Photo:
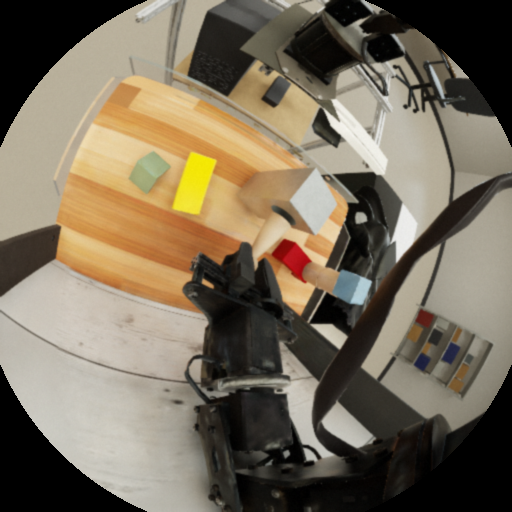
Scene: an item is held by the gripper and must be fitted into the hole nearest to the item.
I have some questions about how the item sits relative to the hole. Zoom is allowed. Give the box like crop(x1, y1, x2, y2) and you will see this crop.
crop(240, 170, 340, 270)
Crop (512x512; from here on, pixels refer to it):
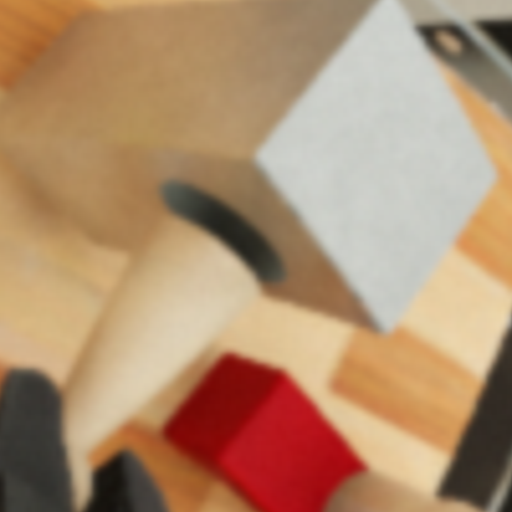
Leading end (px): [206, 255]
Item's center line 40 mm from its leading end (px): [71, 432]
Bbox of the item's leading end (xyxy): [153, 212, 260, 297]
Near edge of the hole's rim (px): [238, 213]
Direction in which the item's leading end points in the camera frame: [0.61, -0.79, 0.05]
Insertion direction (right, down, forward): [0.61, -0.79, 0.06]
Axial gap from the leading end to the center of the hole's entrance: 4.3 mm
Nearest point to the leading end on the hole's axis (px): [208, 251]
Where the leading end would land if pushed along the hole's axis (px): [220, 237]
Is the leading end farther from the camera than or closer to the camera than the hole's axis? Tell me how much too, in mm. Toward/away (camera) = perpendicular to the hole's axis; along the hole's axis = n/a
Can't tell exactly from this view: probably between 7.0 mm closer and 6.0 mm farther. I'd look again from closer, or from another side.
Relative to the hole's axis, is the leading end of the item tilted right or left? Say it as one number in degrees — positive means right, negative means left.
-1
